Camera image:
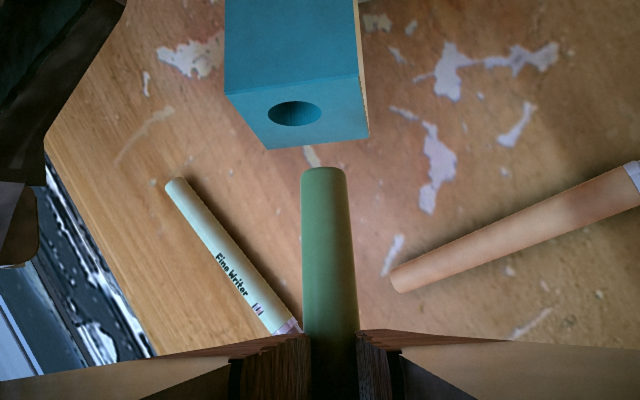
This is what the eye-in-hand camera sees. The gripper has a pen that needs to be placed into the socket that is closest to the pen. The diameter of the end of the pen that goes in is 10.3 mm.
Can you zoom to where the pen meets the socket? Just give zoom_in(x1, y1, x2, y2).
zoom_in(100, 0, 450, 350)
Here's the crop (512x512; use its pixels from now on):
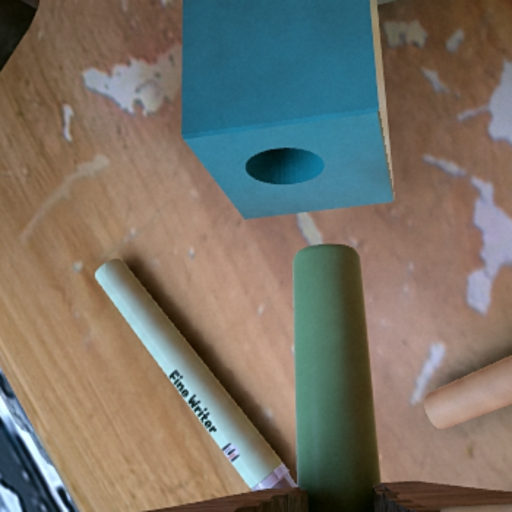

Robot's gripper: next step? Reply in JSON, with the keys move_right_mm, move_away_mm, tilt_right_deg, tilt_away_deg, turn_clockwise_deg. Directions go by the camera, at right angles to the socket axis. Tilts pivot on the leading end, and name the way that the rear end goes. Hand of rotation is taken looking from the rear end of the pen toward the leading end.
{"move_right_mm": -5.2, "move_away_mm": 2.1, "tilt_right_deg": 0, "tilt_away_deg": 1, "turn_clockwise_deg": 0}
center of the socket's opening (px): [284, 167]
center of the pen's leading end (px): [326, 253]
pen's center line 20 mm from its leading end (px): [334, 398]
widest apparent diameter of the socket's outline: 79 px
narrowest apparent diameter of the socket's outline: 37 px
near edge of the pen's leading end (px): [326, 240]
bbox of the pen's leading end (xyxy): [292, 240, 360, 264]
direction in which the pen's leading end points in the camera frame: [-0.05, -0.95, 0.30]
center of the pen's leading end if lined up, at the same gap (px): [288, 260]
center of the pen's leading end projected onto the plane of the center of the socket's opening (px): [320, 158]
